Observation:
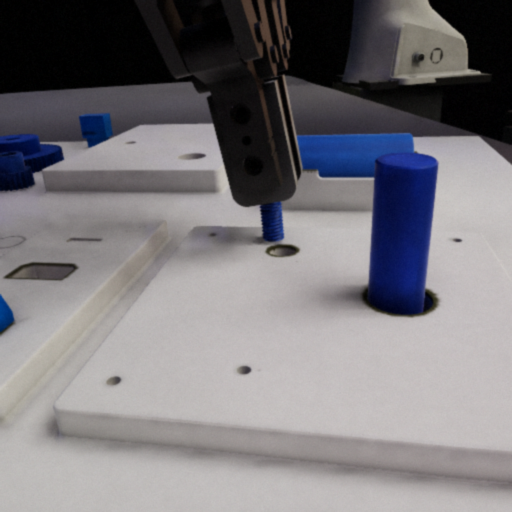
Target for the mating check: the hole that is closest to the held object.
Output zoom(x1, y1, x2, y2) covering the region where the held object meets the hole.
zoom(230, 200, 330, 300)
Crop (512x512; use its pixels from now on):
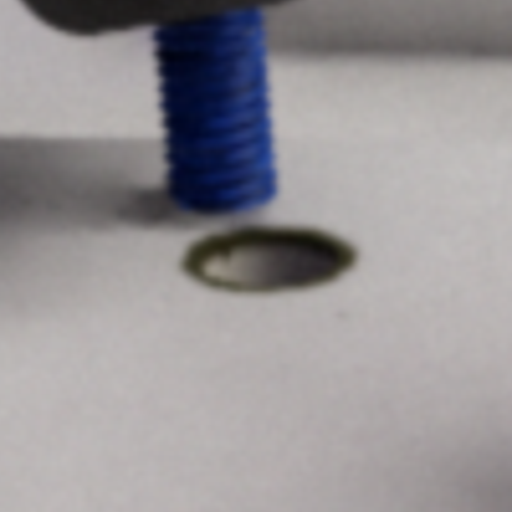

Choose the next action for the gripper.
Tilt the held object's tail end 3.6° to the right, pivoting on its bottom. Shift the held object 3.1 mm to the right and 9.8 mm toward the viewer. Then push it straight in.

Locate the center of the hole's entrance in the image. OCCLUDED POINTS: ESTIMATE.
(268, 257)

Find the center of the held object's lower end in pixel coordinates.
(223, 196)

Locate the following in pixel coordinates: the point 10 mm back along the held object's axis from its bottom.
(209, 66)

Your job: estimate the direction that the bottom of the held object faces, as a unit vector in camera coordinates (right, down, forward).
[0.11, 0.91, 0.41]

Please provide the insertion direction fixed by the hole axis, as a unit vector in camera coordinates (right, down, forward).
[0.05, 0.91, 0.40]

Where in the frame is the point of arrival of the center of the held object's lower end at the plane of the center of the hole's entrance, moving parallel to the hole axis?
(223, 205)
